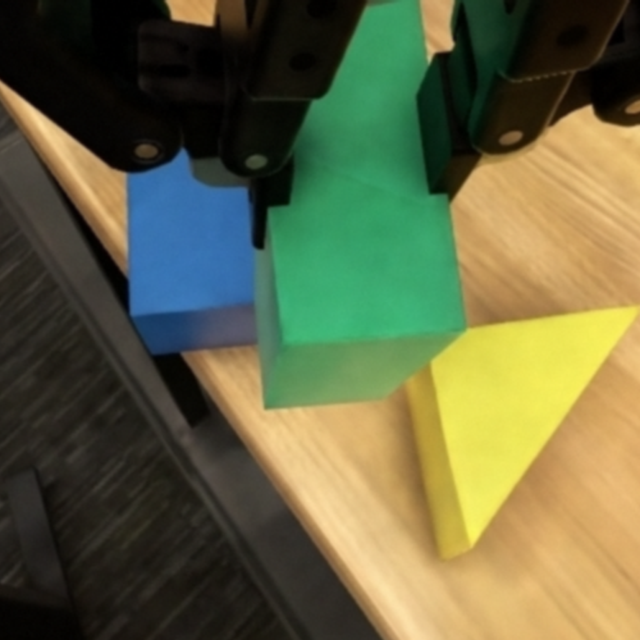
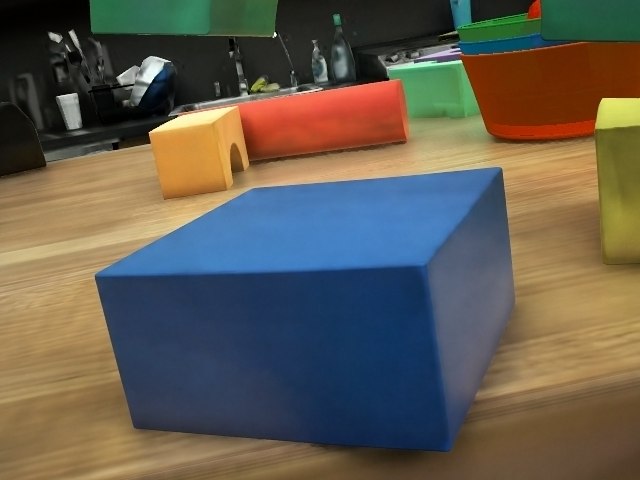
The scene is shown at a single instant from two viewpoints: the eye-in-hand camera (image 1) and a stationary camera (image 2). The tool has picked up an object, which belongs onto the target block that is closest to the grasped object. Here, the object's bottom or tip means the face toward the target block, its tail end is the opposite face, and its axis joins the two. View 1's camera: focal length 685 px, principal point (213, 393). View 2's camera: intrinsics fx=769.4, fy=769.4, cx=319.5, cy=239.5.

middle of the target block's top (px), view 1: (222, 219)
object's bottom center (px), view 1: (300, 177)
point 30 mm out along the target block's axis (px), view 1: (212, 169)
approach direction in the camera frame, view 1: [0.13, 0.34, 0.93]
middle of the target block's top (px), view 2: (316, 215)
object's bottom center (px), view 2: (384, 38)
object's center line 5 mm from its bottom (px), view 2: (384, 17)
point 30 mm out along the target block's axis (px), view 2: (294, 88)
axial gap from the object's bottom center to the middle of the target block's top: 36.7 mm
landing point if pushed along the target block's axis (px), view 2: (404, 181)
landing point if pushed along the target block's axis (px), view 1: (301, 239)
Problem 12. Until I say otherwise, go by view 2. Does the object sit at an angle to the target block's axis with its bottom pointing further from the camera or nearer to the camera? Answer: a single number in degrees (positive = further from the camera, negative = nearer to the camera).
-1.1
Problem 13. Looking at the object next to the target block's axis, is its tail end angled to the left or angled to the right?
right
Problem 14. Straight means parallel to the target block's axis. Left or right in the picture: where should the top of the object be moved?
Left
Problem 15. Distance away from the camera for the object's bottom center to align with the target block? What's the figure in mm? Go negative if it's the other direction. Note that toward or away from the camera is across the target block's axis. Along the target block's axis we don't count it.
-21.9
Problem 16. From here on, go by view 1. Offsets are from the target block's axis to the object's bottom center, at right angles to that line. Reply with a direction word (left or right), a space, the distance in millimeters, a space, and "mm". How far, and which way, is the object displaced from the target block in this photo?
right 28.6 mm
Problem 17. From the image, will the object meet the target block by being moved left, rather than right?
Yes
